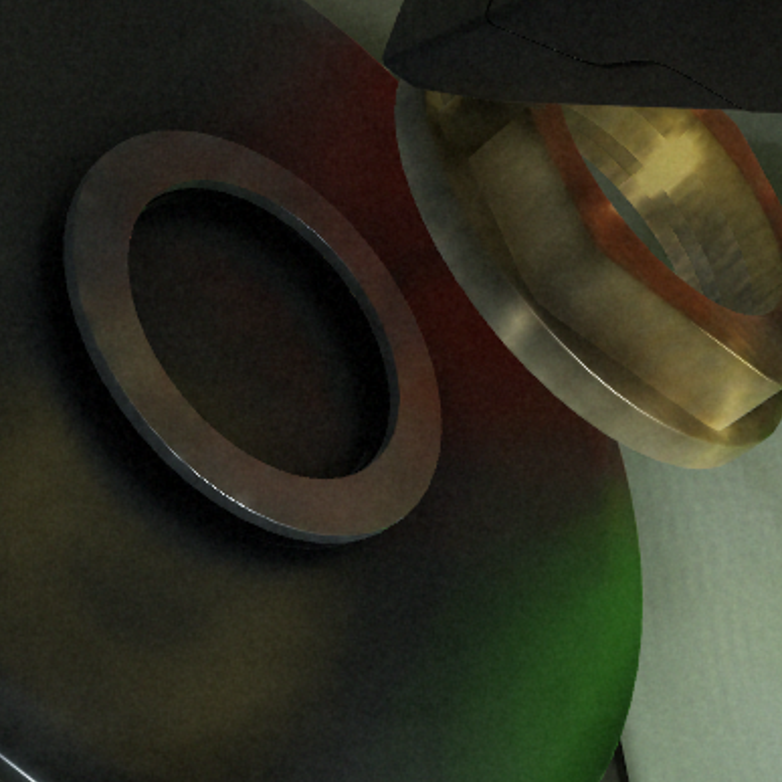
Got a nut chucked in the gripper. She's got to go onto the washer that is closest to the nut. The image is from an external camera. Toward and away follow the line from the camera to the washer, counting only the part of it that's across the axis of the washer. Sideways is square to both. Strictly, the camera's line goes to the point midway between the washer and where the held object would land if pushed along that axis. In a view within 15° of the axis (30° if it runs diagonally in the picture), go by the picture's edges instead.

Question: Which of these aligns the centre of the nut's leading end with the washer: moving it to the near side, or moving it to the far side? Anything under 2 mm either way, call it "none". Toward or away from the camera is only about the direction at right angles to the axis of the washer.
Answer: near side

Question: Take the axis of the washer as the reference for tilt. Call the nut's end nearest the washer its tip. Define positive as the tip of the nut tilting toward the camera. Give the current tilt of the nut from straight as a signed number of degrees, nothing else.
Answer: 2

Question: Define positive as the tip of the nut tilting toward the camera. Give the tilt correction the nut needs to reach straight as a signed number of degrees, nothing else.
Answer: -2

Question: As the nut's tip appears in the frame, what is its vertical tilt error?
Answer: Tip tilted down

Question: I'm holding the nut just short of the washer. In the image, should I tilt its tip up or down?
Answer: Up

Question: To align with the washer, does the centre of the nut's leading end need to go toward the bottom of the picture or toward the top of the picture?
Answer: up

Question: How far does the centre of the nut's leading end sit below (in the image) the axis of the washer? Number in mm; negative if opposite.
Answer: +11.9
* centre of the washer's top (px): (272, 324)
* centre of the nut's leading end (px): (585, 249)
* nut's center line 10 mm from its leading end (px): (667, 184)
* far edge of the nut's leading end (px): (659, 185)
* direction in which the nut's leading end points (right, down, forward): [-0.67, 0.54, 0.51]
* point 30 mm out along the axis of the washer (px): (488, 154)
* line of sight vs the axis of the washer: 53°
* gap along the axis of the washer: 29.4 mm
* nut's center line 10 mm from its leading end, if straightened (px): (669, 189)
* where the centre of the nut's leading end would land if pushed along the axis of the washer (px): (371, 403)
